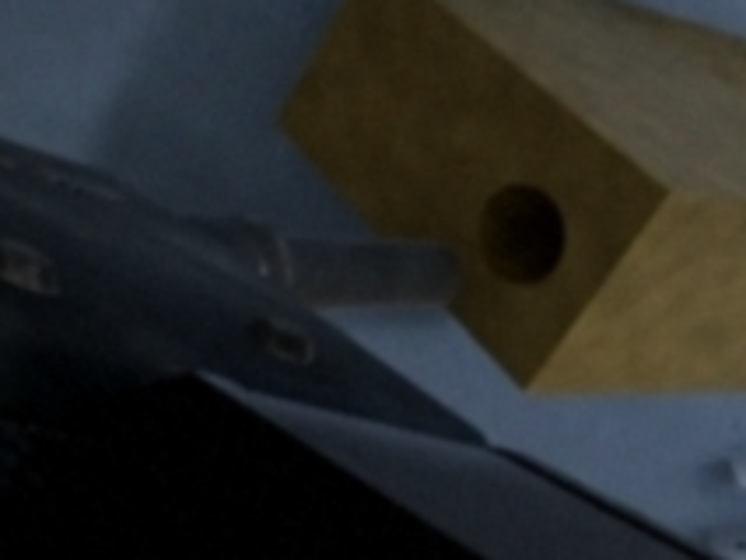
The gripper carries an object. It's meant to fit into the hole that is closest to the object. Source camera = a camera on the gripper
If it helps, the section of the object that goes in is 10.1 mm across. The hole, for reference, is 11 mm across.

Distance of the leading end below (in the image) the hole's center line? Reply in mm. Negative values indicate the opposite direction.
+4.6
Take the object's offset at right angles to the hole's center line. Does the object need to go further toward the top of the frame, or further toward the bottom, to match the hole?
Further toward the top
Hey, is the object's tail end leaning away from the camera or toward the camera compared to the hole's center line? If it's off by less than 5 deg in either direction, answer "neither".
Toward
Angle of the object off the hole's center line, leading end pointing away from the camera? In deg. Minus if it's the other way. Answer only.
+8
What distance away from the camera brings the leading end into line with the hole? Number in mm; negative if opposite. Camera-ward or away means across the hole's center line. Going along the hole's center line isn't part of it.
+0.7
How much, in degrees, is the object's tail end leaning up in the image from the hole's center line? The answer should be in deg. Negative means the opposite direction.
-1
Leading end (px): [439, 273]
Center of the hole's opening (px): [520, 234]
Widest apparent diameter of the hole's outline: 102 px
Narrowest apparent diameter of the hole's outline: 87 px
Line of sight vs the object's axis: 32 deg
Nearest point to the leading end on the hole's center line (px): [434, 228]
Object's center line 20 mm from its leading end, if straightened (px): [296, 266]
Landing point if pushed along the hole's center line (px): [526, 277]
